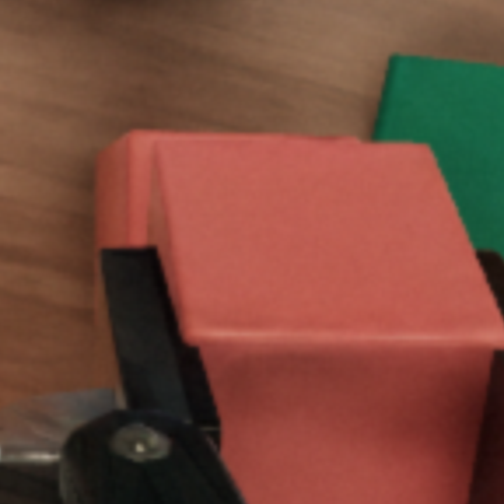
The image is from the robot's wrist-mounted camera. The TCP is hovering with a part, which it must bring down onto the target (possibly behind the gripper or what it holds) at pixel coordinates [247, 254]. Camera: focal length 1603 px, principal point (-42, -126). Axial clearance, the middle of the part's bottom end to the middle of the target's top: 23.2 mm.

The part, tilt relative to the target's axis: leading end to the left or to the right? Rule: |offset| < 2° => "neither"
right

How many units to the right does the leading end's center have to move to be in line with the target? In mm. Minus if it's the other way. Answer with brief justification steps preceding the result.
Leading end at (277, 251), target at (247, 254)
Gap along the axis ≈ 23.2 mm
Pushed straight on, it lands at (232, 257)
Its miss has a component of 15.4 px to the left
Scale that way ≈ 8.16 px/mm
Offset = 15.4 / 8.16 = 1.9 mm
=> 1.9

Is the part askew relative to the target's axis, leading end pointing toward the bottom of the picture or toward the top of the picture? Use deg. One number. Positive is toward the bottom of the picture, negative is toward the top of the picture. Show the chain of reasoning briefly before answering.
Leading end at (277, 251)
20 mm back along its center line: (310, 386)
If it were straight, that would be at (327, 246)
The difference has a component of 140.8 px toward the bottom of the picture
At about 10.84 px/mm, that's 140.8 / 10.84 = 13.0 mm
Its back end leans asin(13.0 / 20) = 41° that way, so its leading end points toward the top of the picture
=> -41
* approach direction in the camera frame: [-0.04, 0.26, 0.97]
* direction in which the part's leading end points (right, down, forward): [0.02, -0.43, 0.90]
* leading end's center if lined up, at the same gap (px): (294, 249)
